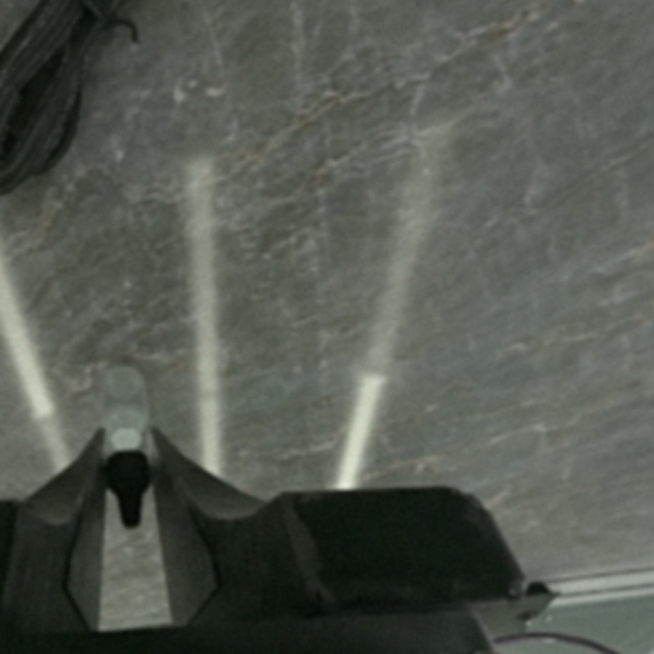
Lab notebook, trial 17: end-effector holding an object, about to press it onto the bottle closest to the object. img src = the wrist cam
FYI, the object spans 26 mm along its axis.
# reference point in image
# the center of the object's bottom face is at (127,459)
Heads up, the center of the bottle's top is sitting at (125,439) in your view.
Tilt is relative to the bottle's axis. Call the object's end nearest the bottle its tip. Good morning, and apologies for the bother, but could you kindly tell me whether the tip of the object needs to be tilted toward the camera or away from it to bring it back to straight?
Away

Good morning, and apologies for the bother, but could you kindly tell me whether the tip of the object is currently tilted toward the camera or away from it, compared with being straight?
Toward

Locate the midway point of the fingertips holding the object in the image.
(125,421)

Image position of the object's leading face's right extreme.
(148,458)

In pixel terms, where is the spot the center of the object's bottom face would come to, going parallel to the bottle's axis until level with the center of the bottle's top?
(126,431)

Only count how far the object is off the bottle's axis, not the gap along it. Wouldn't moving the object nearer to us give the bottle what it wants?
No

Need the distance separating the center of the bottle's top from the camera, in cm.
16.1 cm
